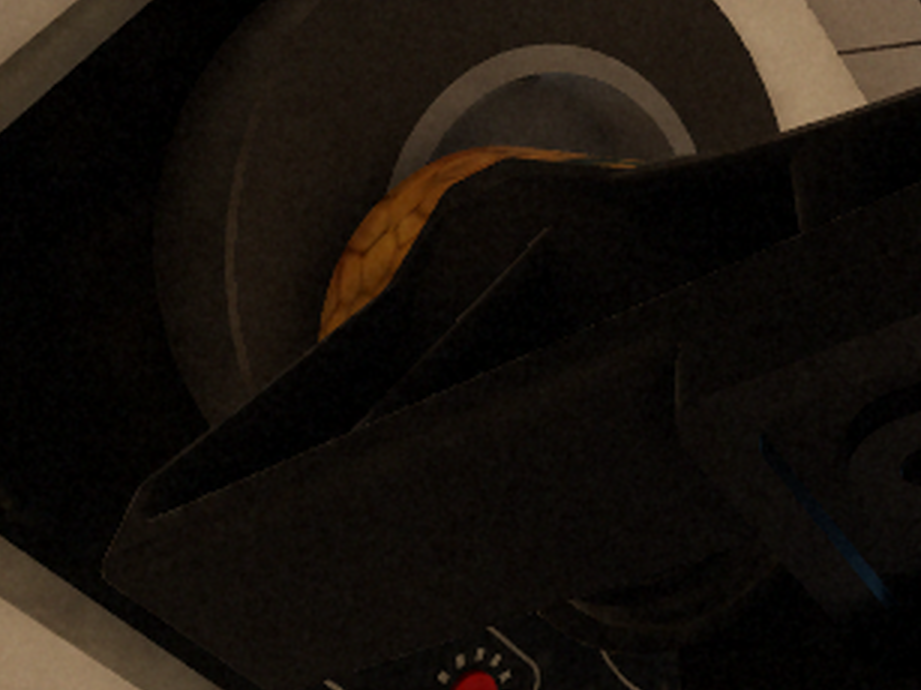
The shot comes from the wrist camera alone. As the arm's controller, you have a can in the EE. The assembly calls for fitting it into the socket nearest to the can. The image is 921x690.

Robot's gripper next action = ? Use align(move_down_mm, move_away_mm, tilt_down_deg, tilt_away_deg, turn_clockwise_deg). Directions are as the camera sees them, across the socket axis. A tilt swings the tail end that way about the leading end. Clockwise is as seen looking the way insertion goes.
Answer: align(-16.7, 15.2, -5, 0, 0)
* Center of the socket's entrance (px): [564, 247]
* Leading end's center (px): [494, 329]
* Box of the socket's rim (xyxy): [406, 72, 694, 420]
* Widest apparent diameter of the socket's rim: 350 px
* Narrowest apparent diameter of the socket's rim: 285 px
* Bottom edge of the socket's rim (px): [537, 422]
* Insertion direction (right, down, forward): [-0.60, -0.03, 0.80]
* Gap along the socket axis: 4.3 mm
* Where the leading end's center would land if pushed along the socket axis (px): [482, 326]
